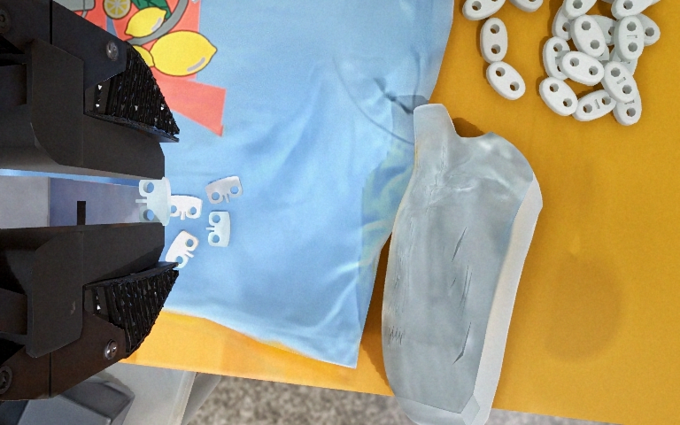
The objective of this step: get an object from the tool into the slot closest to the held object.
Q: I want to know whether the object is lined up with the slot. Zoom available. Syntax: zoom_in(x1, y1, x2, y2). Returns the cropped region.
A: zoom_in(0, 110, 200, 310)
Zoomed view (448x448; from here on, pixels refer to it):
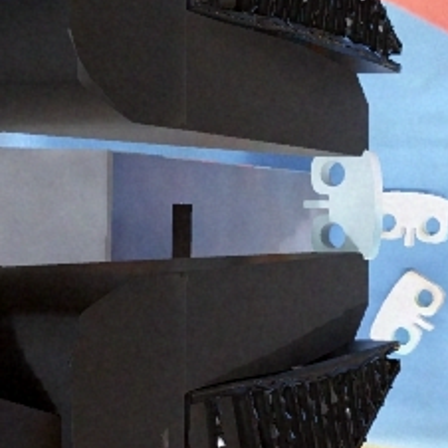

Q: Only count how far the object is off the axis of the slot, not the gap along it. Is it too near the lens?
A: Yes

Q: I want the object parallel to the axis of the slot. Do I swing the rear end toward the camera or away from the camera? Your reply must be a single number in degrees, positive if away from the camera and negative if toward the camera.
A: 6

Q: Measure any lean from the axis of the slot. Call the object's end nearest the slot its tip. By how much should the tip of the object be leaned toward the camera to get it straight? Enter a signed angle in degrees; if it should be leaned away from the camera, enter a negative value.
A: 6°
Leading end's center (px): (308,204)
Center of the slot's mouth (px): (181,265)
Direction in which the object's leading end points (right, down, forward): [-0.99, -0.01, 0.11]

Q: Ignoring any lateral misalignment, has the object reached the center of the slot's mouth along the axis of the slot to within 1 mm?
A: No
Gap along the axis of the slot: 25 mm
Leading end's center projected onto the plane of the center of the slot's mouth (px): (160,201)
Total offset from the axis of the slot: 13 mm
